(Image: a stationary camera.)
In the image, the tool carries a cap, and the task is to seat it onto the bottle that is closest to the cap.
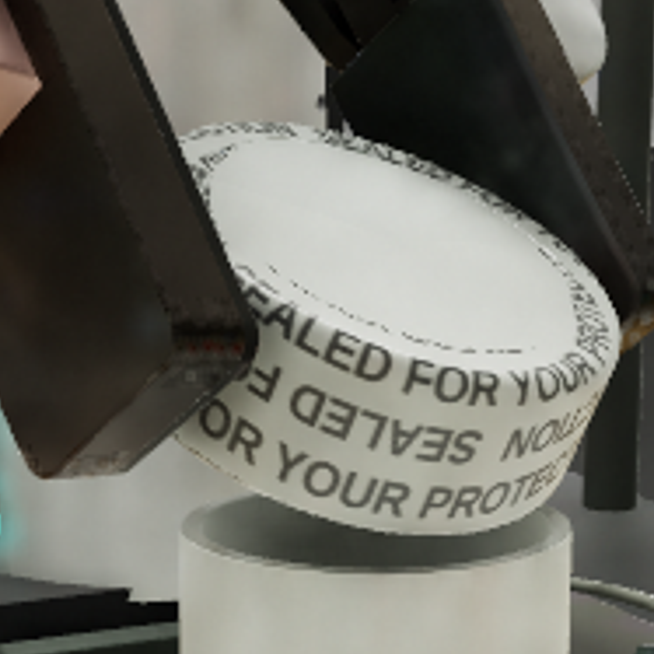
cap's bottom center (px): (331, 398)
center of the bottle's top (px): (377, 521)
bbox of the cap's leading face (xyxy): [96, 269, 548, 546]
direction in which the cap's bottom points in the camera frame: [-0.39, 0.82, 0.41]
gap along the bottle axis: 10 mm
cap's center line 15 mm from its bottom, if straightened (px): (332, 215)
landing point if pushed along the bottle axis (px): (330, 518)

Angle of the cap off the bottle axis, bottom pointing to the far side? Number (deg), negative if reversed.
19.6

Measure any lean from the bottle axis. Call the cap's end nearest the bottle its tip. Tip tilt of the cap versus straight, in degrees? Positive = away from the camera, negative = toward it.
+19.6°

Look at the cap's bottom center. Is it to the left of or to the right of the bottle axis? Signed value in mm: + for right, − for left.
-4

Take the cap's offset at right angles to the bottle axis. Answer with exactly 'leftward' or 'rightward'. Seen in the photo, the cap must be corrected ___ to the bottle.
rightward

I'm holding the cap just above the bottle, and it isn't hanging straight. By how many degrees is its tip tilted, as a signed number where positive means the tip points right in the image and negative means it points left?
-19.5°
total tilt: 27.4°
